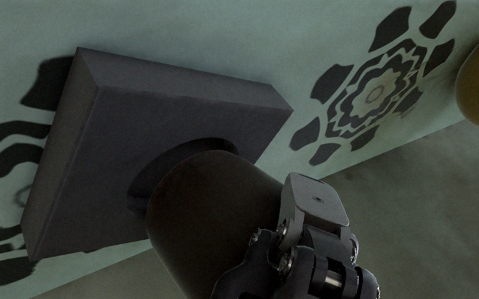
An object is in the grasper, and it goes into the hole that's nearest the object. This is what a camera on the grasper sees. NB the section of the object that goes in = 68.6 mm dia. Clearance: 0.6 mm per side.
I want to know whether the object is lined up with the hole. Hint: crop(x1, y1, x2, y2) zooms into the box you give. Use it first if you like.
crop(120, 59, 360, 299)
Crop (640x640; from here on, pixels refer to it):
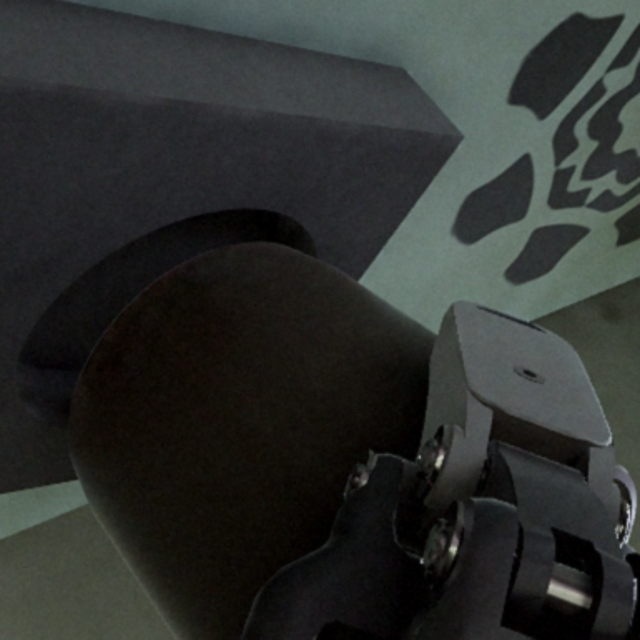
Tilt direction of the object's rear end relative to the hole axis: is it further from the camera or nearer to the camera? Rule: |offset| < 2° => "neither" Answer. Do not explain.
Nearer
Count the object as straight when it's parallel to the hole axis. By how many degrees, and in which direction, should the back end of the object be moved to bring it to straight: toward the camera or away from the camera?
11°, away from the camera
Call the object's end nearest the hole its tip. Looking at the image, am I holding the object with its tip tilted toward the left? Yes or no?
Yes
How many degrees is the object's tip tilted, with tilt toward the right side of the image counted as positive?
-12°
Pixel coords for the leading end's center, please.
(204, 373)
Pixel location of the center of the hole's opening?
(176, 327)
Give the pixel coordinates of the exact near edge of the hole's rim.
(127, 243)
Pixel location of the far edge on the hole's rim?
(213, 391)
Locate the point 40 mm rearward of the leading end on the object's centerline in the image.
(326, 495)
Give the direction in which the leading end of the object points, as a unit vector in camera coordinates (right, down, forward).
[-0.63, -0.47, 0.62]
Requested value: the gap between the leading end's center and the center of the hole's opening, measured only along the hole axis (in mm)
13.1 mm
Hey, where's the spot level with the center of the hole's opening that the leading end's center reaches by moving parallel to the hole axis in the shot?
(177, 326)
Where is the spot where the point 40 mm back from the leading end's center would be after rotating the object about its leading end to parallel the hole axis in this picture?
(299, 537)
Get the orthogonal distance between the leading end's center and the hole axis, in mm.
0.4 mm
